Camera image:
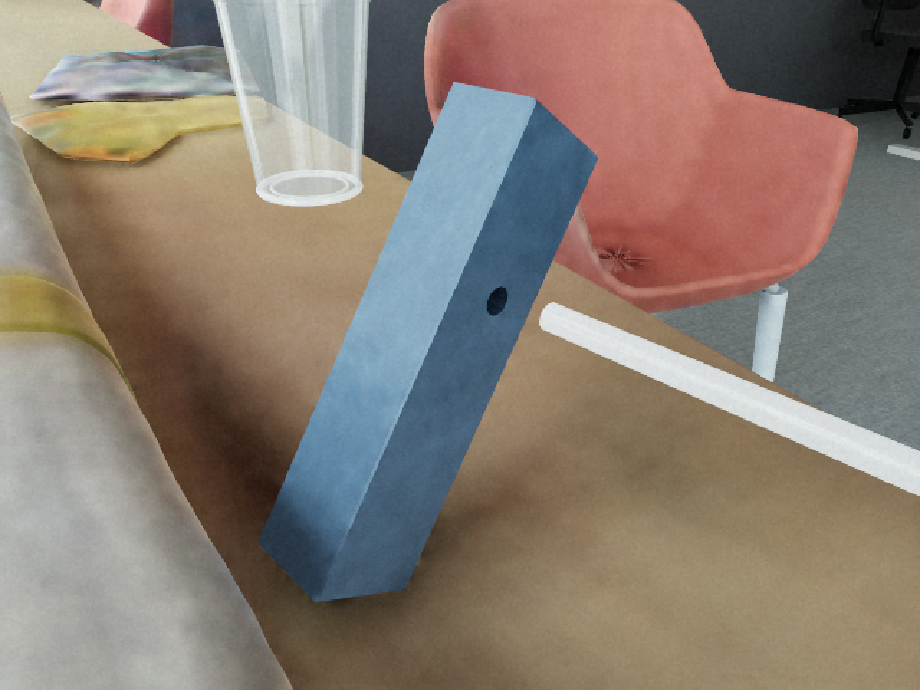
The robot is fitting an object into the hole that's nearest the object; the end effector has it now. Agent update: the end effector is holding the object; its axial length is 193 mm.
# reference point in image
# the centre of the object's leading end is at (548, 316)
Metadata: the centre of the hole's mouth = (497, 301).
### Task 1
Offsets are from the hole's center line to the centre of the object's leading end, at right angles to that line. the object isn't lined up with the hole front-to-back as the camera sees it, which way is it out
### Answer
forward, toward the camera
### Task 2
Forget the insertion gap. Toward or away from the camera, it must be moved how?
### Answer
Away from the camera
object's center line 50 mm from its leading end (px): (799, 422)
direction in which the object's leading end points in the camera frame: [-0.70, -0.36, 0.62]
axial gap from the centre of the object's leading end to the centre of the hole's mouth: 14.6 mm
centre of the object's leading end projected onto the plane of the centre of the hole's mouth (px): (495, 292)
